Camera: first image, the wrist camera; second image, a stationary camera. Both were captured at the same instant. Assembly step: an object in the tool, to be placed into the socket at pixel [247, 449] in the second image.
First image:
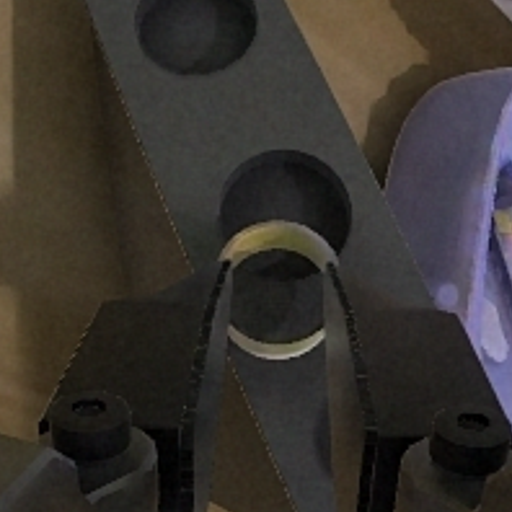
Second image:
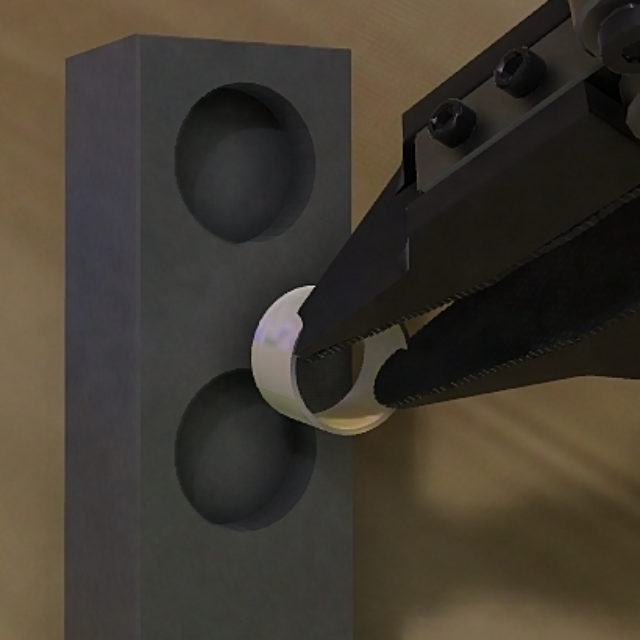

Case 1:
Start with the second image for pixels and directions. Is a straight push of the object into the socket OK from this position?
No. Swing the object's rear end 5.7° up in the image, pivoting on its leading end. Shift the object 15.3 mm down in the image and 5.2 mm towards the camera. Then slide it straight in.
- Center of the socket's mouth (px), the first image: (284, 213)
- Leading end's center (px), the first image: (276, 300)
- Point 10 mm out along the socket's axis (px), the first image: (286, 197)
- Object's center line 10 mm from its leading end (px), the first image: (277, 283)
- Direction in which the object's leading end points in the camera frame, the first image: [0.01, 0.39, 0.92]
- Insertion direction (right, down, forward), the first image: [0.01, 0.30, 0.95]
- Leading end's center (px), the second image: (311, 352)
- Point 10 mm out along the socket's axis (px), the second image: (283, 458)
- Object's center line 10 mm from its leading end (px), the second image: (349, 363)
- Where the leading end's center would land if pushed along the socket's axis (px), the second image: (292, 351)
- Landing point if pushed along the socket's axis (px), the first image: (276, 305)
